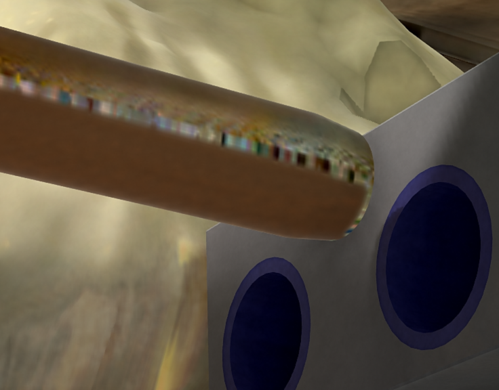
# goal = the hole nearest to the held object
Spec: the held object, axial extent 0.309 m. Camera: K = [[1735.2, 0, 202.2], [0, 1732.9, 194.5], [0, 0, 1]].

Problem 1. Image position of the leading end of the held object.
(345, 188)
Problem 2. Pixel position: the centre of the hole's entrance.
(431, 258)
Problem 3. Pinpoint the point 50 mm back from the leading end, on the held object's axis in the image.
(147, 139)
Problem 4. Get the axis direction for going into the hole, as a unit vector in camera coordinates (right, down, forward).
[0.86, 0.17, 0.47]
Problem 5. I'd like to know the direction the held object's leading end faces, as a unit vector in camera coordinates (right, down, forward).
[0.84, 0.19, 0.51]
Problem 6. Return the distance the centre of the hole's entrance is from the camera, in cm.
37.2 cm
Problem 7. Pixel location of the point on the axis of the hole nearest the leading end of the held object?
(371, 246)
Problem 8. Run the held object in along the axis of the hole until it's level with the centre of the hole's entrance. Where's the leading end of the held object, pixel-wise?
(403, 200)
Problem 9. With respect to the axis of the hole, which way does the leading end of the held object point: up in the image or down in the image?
Down
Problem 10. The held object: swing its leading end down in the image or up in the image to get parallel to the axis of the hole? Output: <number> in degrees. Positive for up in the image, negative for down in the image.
2
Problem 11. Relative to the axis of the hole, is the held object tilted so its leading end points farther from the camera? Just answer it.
Yes
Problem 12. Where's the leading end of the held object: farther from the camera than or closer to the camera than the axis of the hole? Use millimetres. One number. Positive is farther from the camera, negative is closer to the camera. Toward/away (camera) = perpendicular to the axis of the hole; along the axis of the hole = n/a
14
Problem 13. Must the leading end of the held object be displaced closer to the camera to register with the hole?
Yes
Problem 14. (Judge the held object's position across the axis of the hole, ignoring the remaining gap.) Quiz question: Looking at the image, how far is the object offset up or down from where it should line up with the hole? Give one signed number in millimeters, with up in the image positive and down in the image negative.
+11 mm
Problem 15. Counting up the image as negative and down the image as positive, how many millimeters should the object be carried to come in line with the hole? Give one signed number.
+11 mm
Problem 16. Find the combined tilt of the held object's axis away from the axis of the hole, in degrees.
3°
